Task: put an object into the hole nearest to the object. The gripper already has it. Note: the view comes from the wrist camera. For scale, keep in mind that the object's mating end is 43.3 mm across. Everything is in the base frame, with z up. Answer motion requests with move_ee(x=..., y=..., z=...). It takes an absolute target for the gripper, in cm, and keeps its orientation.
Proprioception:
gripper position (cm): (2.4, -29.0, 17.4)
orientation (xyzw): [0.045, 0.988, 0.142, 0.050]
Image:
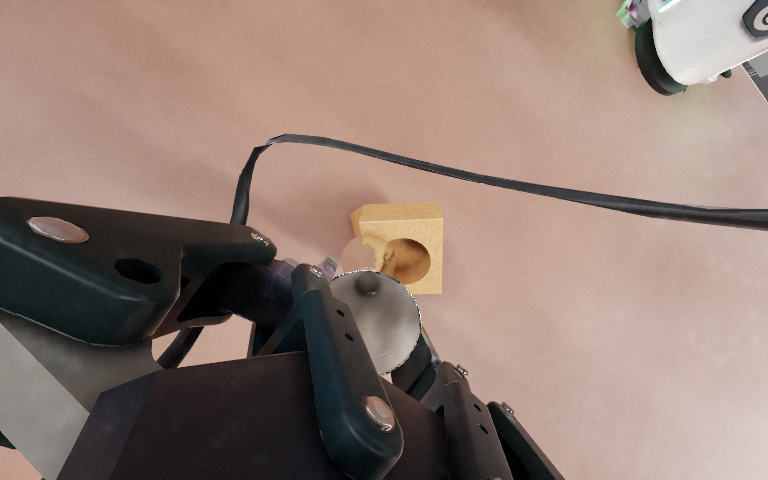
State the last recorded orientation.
[0.045, 0.988, 0.142, 0.050]
